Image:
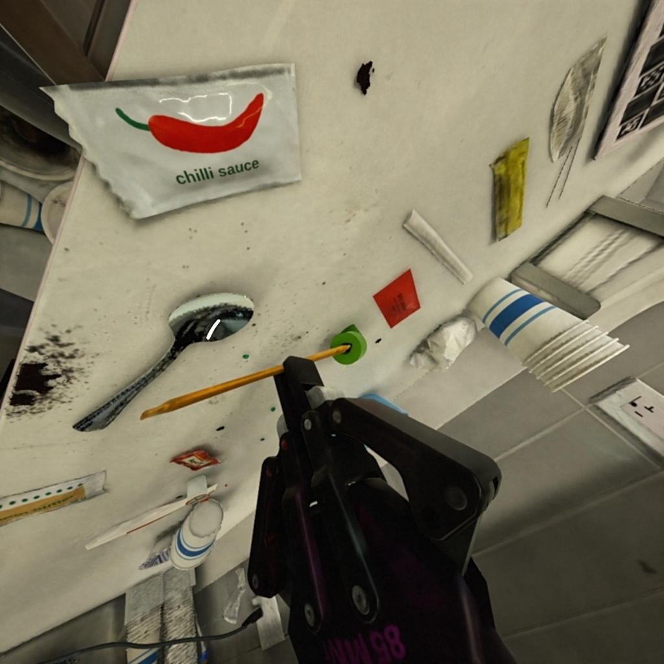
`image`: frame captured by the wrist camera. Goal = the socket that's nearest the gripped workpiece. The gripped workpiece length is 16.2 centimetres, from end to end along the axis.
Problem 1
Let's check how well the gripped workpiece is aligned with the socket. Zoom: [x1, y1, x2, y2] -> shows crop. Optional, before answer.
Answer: [290, 280, 390, 380]
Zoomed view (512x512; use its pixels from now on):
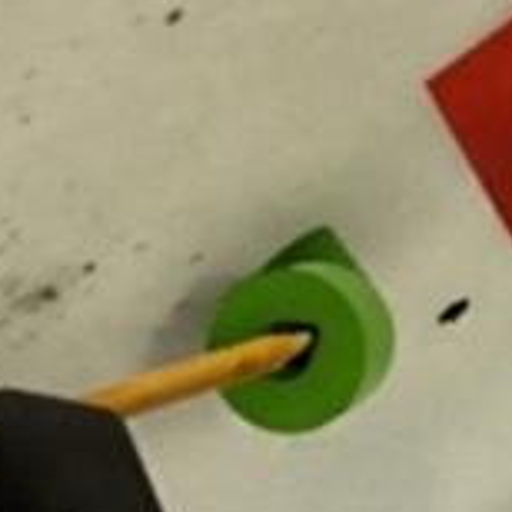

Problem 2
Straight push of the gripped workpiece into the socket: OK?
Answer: Not yet. Swing the gripped workpiece's tail end 10° toward the viewer, pivoting on its leading end. Shift the gripped workpiece 5.1 mm away from the viewer. Then slide it straight in.

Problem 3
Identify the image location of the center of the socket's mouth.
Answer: [283, 351]

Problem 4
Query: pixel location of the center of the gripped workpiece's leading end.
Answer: [291, 346]

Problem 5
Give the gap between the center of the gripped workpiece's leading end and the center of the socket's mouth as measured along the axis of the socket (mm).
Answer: 10.7 mm

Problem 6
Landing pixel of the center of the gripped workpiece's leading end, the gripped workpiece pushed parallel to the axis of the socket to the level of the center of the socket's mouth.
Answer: [306, 341]

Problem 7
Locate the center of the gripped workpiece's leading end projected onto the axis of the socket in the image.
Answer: [267, 356]

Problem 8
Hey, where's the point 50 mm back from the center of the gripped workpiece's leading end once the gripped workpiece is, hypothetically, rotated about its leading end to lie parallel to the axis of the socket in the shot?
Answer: [197, 378]
